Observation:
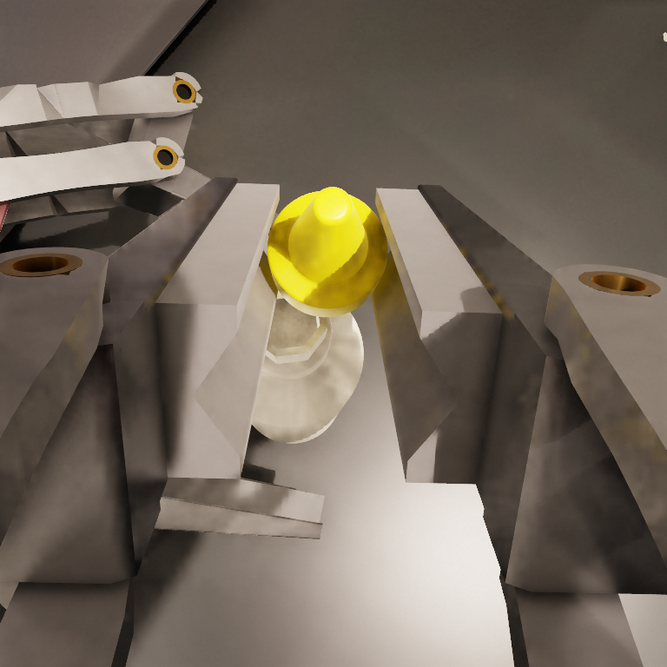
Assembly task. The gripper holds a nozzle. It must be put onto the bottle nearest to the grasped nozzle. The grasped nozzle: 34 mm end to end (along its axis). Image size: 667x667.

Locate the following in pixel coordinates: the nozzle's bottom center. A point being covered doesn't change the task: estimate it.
(326, 263)

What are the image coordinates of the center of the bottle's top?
(286, 316)

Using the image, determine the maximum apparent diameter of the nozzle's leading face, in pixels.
110 px

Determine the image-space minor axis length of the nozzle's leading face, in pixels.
107 px

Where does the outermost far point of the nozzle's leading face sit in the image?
(328, 210)

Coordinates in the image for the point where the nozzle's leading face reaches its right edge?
(381, 266)

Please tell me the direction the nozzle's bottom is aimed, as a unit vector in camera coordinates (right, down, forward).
[-0.04, 0.12, 0.99]

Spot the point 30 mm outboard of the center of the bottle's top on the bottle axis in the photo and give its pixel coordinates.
(284, 268)

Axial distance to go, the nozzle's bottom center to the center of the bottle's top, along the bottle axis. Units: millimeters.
Hard to tell when looking along the axis: about 0 to 11 mm. A side view would help.

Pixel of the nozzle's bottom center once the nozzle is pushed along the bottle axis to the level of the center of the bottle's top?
(324, 271)

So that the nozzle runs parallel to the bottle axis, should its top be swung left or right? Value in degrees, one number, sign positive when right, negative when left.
0.8

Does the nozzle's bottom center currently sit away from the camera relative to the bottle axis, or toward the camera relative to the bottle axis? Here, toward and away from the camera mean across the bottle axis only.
away

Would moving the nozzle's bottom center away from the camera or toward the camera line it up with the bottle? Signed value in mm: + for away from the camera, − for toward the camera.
-9.1

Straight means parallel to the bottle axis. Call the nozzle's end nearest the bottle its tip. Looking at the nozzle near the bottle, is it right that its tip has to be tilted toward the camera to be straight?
Yes

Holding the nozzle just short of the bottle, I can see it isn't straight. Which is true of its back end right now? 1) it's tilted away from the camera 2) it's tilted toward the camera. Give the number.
2

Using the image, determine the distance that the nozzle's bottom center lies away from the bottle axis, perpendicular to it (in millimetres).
11.3 mm
